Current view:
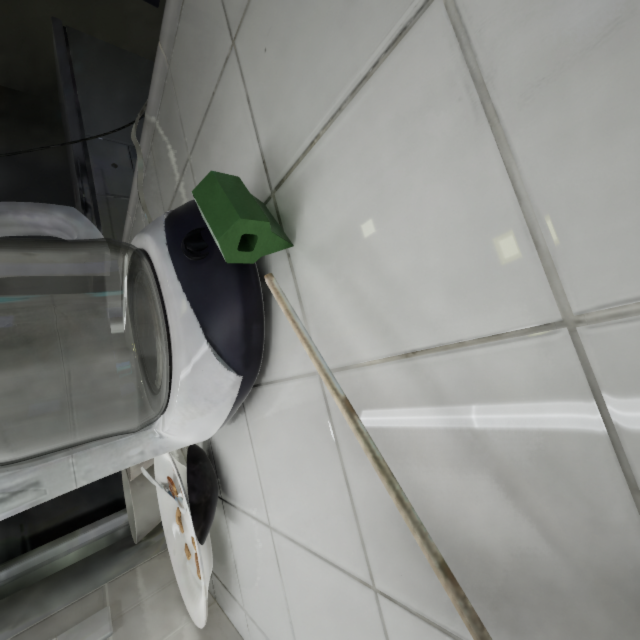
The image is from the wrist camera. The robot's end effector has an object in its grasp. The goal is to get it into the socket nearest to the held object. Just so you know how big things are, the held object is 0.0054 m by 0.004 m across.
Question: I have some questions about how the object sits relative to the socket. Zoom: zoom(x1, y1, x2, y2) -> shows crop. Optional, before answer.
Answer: zoom(210, 200, 330, 320)
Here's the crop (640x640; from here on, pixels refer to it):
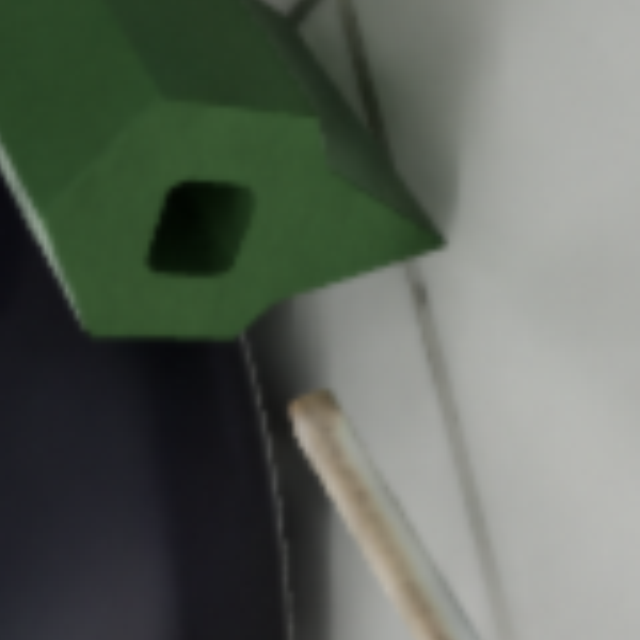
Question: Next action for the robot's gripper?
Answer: Twist the object 27° clockwise, as seen from its rear end. Then push it straight in.
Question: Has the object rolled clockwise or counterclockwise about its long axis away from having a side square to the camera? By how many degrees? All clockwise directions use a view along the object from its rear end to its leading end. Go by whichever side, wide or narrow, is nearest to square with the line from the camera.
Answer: Hard to tell from this view: probably between 38° clockwise and 9° clockwise. A closer look or another angle would help.
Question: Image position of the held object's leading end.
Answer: [314, 414]
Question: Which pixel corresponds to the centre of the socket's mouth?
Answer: [202, 229]
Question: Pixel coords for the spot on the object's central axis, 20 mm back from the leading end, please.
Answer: [412, 580]
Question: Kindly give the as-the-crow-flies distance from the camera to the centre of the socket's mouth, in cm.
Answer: 15.6 cm
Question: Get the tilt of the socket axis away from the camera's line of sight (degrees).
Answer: 44°
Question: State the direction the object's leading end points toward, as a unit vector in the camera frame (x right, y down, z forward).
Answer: [-0.48, -0.75, 0.46]
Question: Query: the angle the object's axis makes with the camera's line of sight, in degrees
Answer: 51°
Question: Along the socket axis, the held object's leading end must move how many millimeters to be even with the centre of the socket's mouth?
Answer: 25.5 mm
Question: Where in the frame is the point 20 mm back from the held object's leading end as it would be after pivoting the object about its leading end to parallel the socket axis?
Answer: [414, 581]
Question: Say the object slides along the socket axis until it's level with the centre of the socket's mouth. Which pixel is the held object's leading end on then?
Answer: [204, 231]
